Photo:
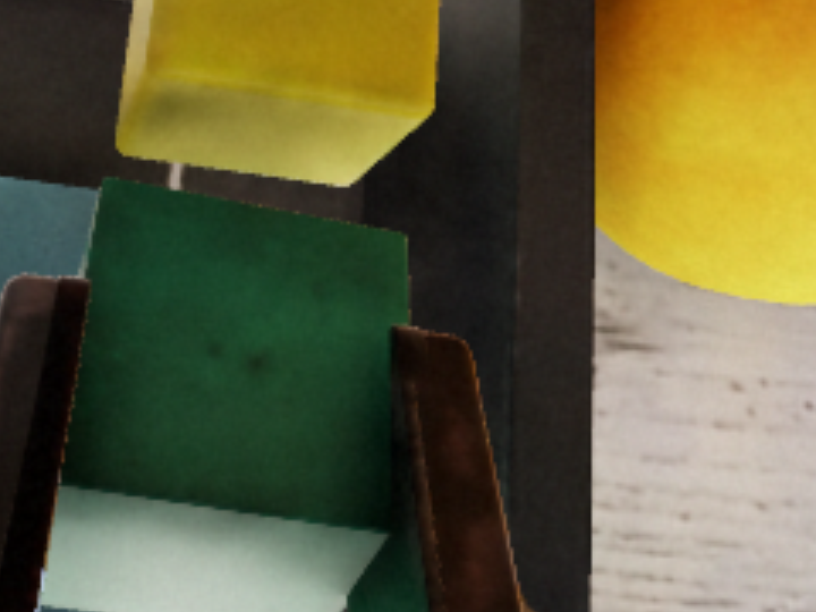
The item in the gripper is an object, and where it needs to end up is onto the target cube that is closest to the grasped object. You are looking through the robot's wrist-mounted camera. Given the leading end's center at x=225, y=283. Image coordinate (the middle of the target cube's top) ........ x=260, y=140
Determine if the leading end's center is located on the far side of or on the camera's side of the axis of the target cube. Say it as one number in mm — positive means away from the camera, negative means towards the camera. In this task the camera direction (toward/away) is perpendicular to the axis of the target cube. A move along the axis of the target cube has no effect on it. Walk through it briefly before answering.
Leading end at x=225, y=283, target cube at x=260, y=140
Gap along the axis ≈ 16.1 mm
Pushed straight on, it lands at x=239, y=132
Its miss has a component of 6.4 px towards the camera
Scale that way ≈ 2.79 px/mm
Offset = 6.4 / 2.79 = 2.3 mm
Final answer: -2.3
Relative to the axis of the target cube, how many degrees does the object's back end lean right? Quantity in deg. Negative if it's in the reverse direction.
0
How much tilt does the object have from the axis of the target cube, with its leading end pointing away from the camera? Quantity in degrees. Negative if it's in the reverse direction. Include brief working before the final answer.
If it were straight, the object would be seen about 80° from end-on
It's seen about 58° from end-on
Its back end leans 80 - 58 = 22° towards the camera, so its leading end points away from the camera
Final answer: 22
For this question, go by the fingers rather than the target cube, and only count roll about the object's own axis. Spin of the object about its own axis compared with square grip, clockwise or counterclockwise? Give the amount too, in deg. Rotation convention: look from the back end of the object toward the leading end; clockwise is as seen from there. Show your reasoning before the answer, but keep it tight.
Across its leading end, its midline runs from x=82, y=257 to x=362, y=308
Square in the fingers, that would run from x=81, y=262 to x=365, y=303
So it's rolled about 4° clockwise
Final answer: 4° clockwise
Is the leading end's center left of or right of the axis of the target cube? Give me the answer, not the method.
Left
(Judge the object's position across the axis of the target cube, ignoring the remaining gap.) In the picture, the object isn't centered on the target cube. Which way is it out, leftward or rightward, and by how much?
Leftward, 2.3 mm
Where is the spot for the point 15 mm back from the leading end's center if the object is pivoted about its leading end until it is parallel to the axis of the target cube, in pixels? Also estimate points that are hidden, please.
x=210, y=435
